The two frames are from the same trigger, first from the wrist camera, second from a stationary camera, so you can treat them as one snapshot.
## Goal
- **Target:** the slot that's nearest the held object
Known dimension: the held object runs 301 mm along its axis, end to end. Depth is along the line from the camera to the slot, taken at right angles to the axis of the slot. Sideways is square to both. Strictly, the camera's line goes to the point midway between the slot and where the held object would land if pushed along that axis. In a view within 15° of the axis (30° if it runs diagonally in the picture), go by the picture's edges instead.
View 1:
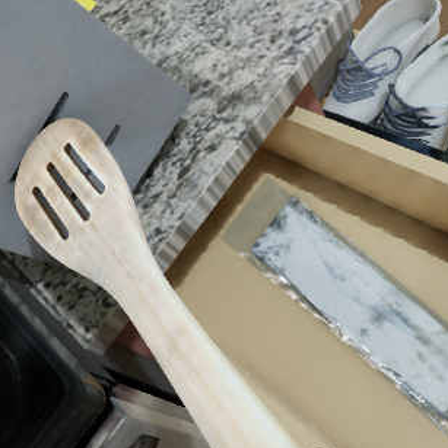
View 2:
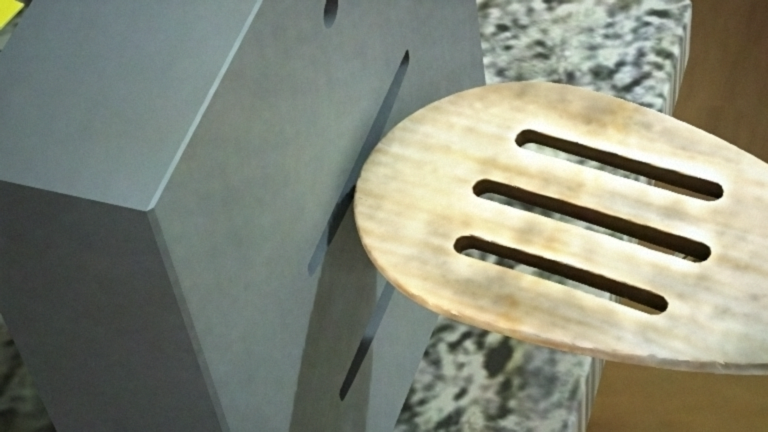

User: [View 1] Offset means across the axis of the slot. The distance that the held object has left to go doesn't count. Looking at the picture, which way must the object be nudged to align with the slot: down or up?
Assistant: Up

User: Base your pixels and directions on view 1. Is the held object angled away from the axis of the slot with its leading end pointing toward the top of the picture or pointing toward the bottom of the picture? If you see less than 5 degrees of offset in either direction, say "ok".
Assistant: up

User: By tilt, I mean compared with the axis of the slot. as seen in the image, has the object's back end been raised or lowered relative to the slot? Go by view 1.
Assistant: it's been lowered.

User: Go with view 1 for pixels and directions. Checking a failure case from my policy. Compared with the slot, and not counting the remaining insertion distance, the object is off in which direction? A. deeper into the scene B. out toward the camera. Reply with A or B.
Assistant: B

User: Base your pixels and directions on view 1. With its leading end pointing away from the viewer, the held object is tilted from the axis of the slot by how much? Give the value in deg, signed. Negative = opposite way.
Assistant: 1.4

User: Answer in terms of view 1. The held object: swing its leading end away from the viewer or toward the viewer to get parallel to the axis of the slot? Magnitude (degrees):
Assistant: toward, 1.4 degrees
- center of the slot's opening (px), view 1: [40, 139]
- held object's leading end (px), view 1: [34, 142]
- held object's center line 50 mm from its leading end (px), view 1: [71, 195]
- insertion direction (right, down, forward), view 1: [-0.56, -0.50, 0.66]
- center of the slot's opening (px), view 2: [361, 163]
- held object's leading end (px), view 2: [369, 160]
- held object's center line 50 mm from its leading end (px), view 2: [608, 227]
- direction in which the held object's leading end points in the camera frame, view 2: [-0.88, -0.26, 0.41]
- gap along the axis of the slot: 3 mm
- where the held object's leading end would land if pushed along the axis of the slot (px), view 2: [354, 157]
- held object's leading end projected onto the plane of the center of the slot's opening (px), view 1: [31, 140]

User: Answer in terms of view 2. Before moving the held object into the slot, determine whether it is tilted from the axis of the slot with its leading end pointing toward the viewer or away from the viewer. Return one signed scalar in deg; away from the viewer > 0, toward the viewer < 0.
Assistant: 6.9

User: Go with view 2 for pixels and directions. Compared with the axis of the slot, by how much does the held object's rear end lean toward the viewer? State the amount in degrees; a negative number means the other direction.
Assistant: 6.9
